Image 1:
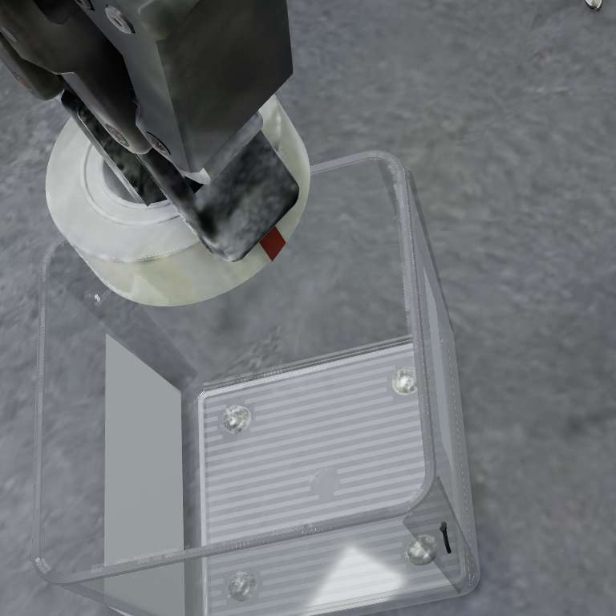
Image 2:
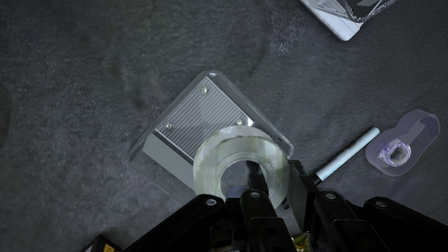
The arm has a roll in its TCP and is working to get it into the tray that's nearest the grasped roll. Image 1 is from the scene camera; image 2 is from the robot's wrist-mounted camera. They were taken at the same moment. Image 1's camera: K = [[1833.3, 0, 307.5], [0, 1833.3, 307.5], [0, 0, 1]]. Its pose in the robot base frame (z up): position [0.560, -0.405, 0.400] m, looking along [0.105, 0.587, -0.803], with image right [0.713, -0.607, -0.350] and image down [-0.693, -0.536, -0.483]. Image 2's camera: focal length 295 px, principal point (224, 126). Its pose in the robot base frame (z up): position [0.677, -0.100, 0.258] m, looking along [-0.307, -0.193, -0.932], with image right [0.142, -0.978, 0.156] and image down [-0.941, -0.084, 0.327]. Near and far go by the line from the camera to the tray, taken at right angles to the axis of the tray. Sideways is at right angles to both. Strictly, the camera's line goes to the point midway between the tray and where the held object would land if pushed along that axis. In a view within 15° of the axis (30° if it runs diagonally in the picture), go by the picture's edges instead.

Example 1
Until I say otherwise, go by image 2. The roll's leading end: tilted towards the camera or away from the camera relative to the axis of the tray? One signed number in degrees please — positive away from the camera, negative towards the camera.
+1
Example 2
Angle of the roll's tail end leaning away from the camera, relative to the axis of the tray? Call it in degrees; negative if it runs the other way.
-1
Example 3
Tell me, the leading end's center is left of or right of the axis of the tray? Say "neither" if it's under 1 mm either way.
Right
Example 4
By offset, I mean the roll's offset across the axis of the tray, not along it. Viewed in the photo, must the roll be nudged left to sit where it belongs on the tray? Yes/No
Yes
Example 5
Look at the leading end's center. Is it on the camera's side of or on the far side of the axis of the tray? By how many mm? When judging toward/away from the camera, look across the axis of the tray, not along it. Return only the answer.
Camera's side, 13.3 mm
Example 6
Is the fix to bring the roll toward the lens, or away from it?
Away from the lens, 13.3 mm.
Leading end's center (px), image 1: (196, 202)
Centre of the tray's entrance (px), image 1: (220, 359)
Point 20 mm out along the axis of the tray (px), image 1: (187, 320)
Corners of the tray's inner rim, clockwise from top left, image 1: (47, 243), (391, 151), (425, 498), (39, 580)
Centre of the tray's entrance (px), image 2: (213, 155)
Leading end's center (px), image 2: (237, 166)
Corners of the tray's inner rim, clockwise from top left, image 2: (212, 68), (294, 150), (214, 226), (124, 160)
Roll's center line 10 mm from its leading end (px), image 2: (241, 174)
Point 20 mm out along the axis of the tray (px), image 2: (216, 166)
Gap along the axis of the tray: 54.5 mm
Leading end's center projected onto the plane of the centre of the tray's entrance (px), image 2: (223, 134)
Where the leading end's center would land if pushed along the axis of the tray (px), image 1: (286, 322)
